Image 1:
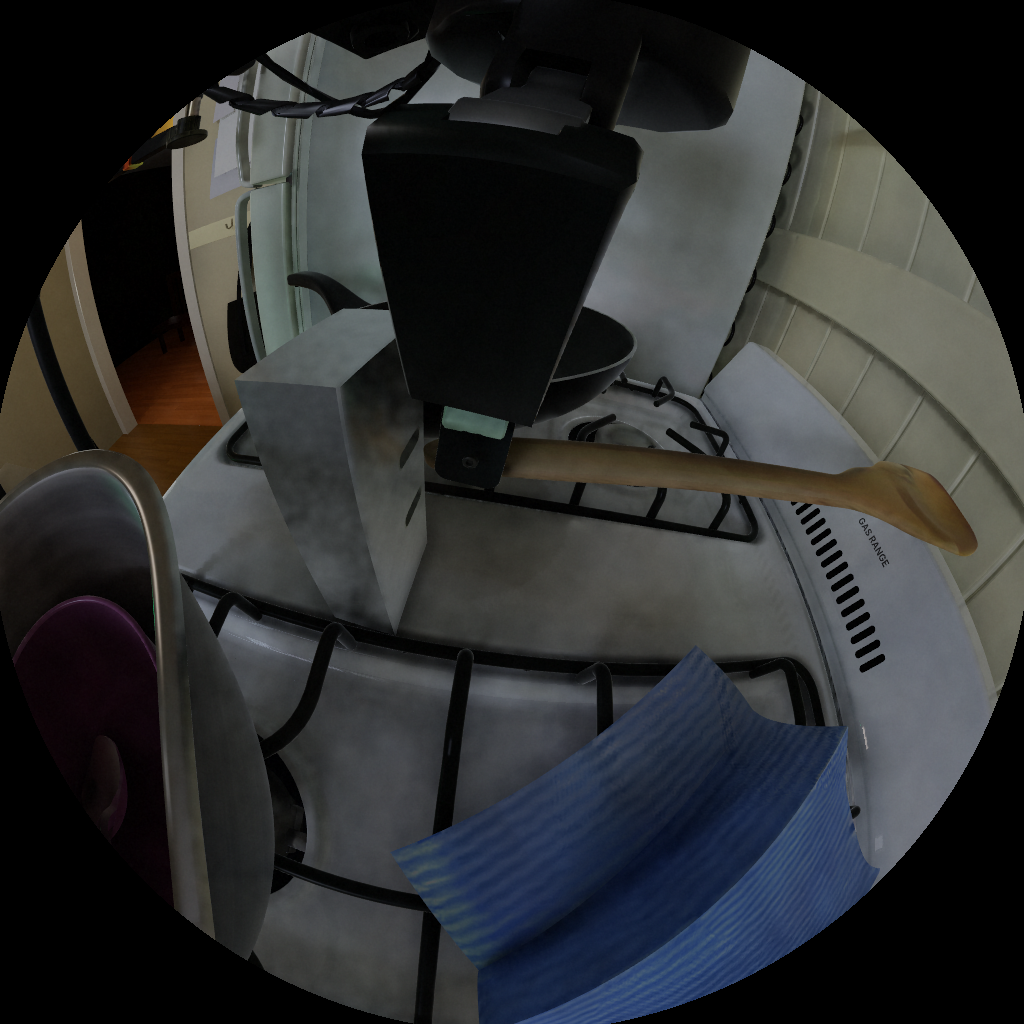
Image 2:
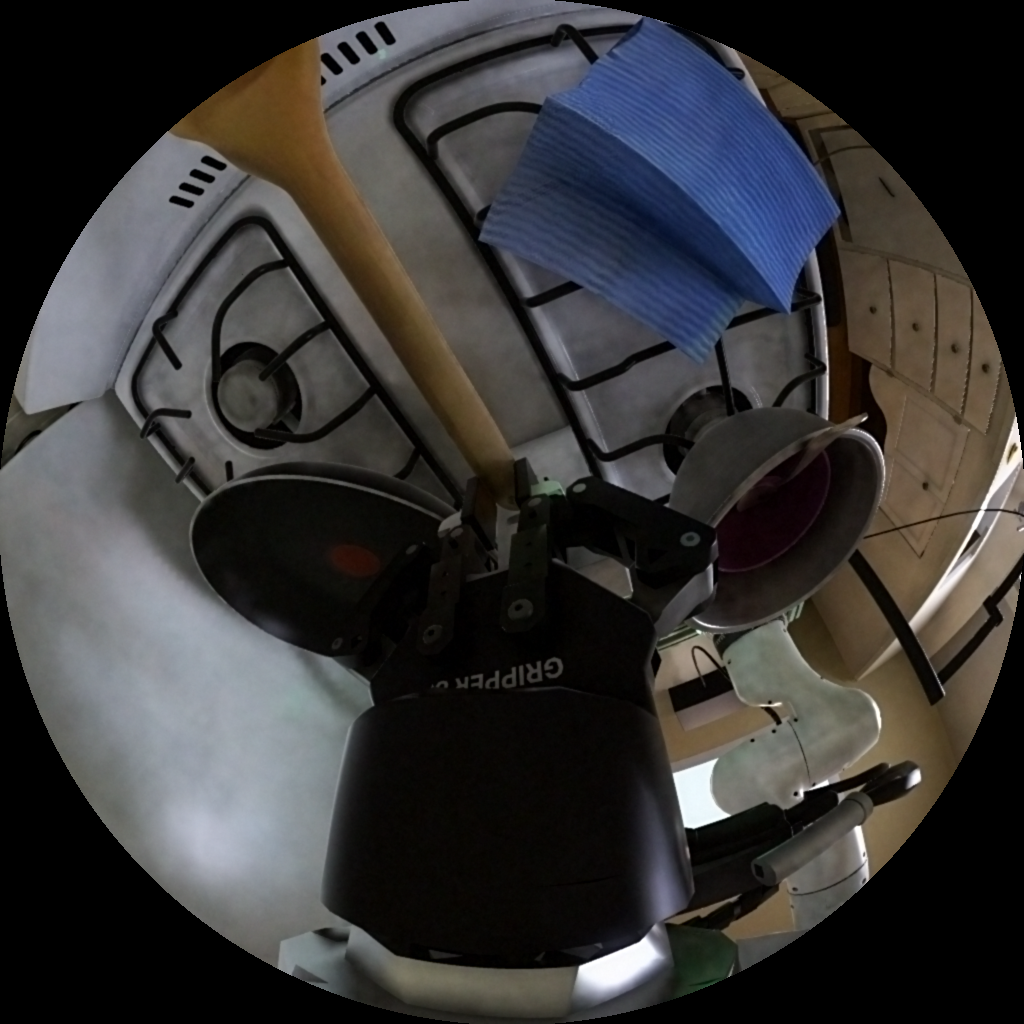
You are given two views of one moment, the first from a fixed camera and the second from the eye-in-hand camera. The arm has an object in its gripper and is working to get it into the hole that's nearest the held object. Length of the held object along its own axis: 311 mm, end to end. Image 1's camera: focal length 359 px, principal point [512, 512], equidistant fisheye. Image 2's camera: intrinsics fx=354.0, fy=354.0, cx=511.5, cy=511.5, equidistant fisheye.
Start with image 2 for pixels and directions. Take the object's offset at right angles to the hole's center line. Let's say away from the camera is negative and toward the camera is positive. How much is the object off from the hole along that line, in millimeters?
-1.8 mm
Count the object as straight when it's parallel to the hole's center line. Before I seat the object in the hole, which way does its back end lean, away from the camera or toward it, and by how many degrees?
Toward the camera, by 10 degrees.
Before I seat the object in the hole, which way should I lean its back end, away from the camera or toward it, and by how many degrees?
Away from the camera, by 10 degrees.
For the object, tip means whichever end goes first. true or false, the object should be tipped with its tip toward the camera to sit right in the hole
true
